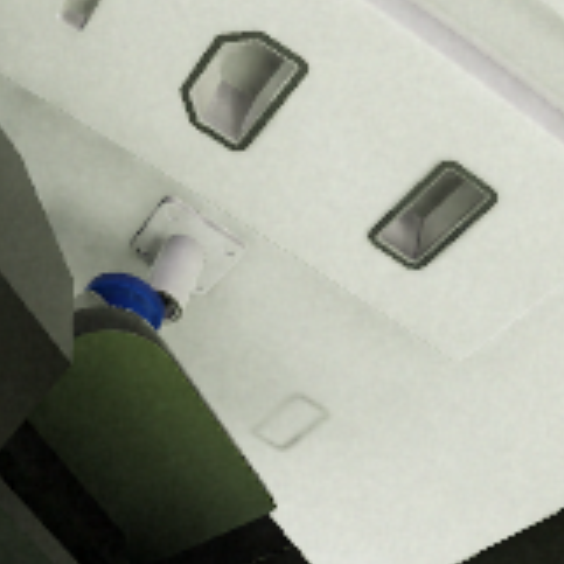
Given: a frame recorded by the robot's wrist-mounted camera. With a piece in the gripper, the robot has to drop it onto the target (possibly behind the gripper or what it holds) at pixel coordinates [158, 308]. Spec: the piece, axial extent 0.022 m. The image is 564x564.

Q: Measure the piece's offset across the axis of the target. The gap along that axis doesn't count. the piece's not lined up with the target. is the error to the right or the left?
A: to the left

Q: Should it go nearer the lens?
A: No

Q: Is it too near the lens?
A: Yes

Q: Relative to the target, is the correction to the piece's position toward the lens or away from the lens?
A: Away from the lens
